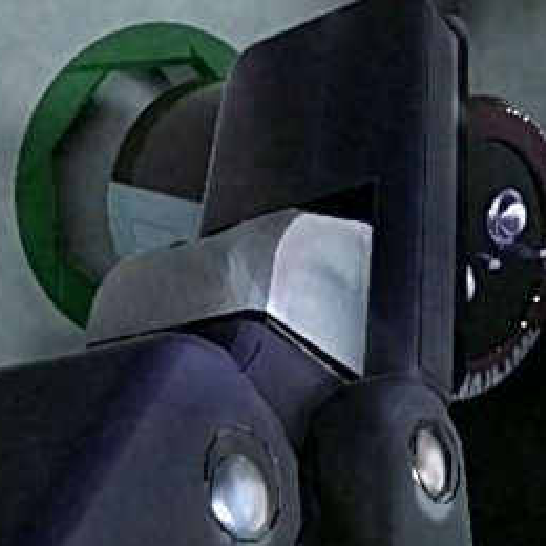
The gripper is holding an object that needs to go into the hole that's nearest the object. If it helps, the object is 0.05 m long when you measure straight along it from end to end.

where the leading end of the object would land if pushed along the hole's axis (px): (174, 187)
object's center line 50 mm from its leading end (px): (516, 258)
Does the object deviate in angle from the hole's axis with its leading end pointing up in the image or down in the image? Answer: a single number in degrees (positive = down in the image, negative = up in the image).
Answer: 0
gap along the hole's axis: 6.9 mm
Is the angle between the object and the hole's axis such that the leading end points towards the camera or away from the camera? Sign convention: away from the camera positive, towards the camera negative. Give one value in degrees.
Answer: 0
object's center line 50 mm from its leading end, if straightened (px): (517, 253)
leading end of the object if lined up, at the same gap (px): (192, 192)
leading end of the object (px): (203, 193)
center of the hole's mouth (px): (163, 186)
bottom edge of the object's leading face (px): (180, 307)
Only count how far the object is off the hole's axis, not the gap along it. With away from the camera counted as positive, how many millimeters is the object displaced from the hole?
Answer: 1.8 mm
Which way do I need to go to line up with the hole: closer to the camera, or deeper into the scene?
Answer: Closer to the camera.
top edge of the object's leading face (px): (228, 80)
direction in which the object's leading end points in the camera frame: [-0.72, -0.02, 0.70]
